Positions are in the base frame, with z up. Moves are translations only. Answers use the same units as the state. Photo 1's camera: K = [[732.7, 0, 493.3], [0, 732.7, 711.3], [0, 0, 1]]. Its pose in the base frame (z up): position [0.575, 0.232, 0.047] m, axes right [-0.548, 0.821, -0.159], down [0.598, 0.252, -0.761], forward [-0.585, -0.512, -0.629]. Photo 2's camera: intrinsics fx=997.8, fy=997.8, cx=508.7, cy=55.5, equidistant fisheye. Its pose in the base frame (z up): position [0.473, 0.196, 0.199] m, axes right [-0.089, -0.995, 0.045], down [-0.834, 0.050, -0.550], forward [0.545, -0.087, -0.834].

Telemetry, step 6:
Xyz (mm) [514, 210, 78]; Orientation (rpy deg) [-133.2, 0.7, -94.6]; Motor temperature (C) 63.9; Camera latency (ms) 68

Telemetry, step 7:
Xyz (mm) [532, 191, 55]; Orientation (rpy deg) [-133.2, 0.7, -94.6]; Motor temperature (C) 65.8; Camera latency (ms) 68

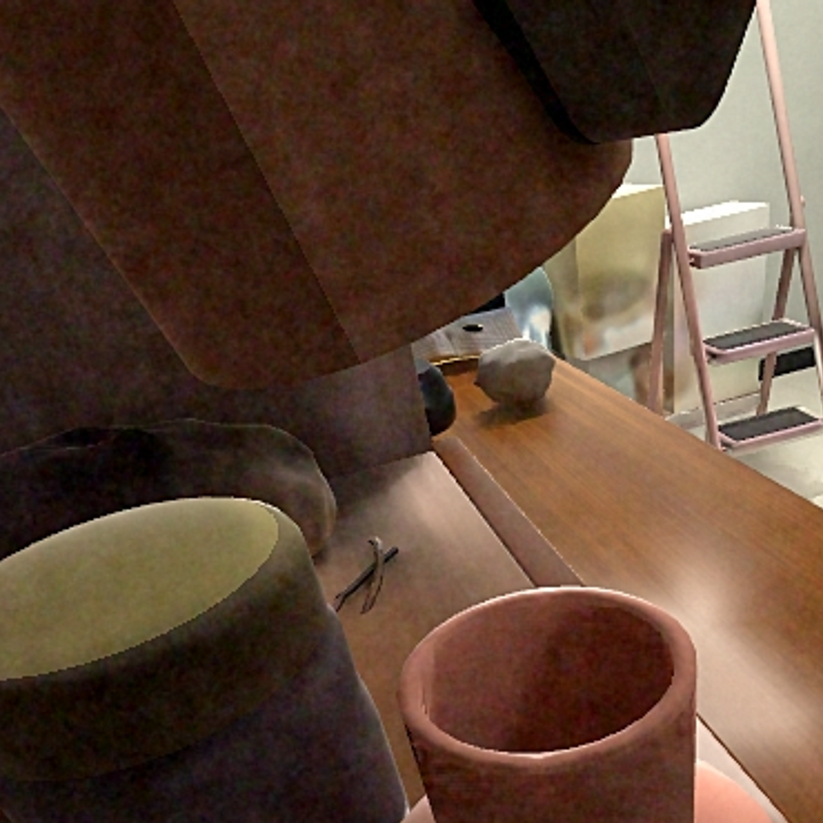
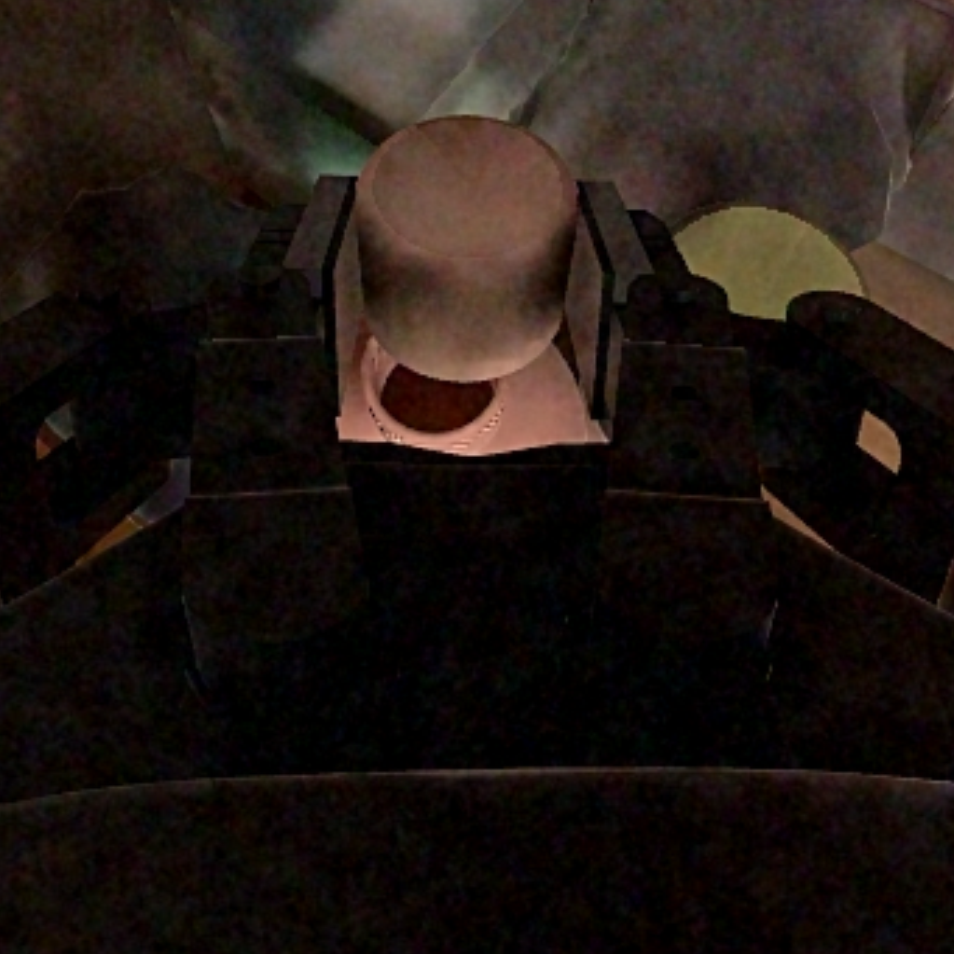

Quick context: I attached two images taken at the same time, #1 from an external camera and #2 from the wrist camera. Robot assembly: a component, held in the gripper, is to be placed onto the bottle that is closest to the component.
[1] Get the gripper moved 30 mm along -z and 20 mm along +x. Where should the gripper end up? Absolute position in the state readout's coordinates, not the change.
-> [552, 191, 25]

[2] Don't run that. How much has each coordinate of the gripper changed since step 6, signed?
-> [18, -19, -23]
